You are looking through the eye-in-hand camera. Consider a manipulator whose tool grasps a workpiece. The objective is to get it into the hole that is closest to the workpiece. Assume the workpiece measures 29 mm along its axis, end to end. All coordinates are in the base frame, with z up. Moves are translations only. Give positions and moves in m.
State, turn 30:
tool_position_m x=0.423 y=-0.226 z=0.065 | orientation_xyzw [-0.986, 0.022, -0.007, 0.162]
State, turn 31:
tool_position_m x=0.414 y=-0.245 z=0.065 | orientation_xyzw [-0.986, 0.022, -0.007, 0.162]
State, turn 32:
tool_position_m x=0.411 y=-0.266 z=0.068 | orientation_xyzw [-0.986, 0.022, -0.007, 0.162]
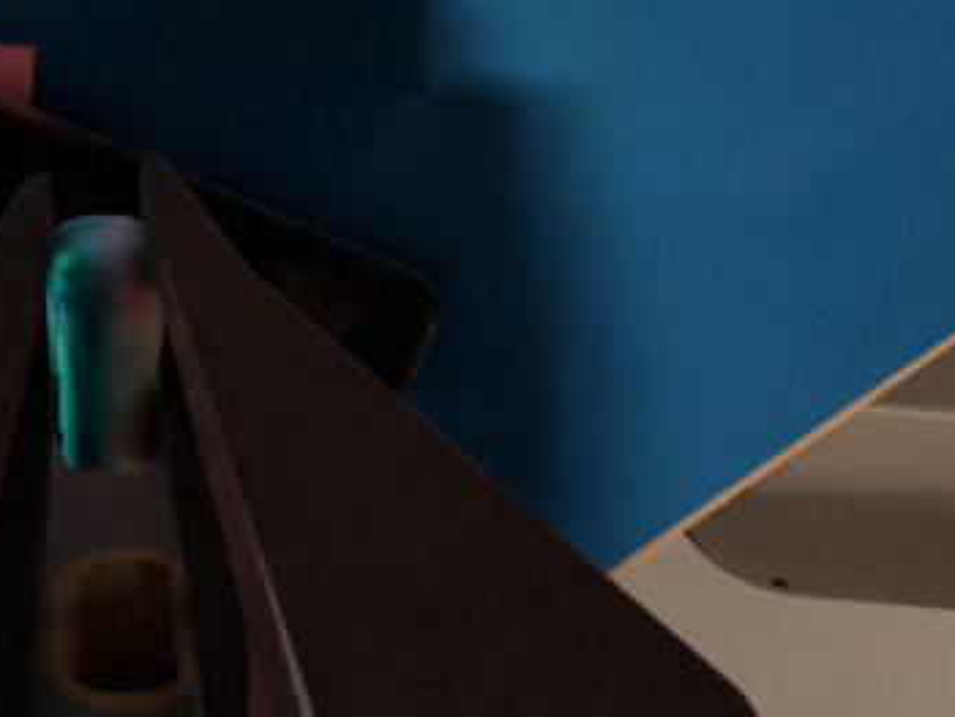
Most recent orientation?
[-0.986, 0.022, -0.007, 0.162]
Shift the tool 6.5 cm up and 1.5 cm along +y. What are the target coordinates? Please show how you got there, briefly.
Now at x=0.411 y=-0.266 z=0.068
Move by x=0.000 y=0.015 z=0.065
x: 0.411 + 0.000 = 0.411
y: -0.266 + 0.015 = -0.251
z: 0.068 + 0.065 = 0.133
=> x=0.411 y=-0.251 z=0.133
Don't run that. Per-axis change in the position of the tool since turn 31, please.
x=-0.003 y=-0.021 z=0.003
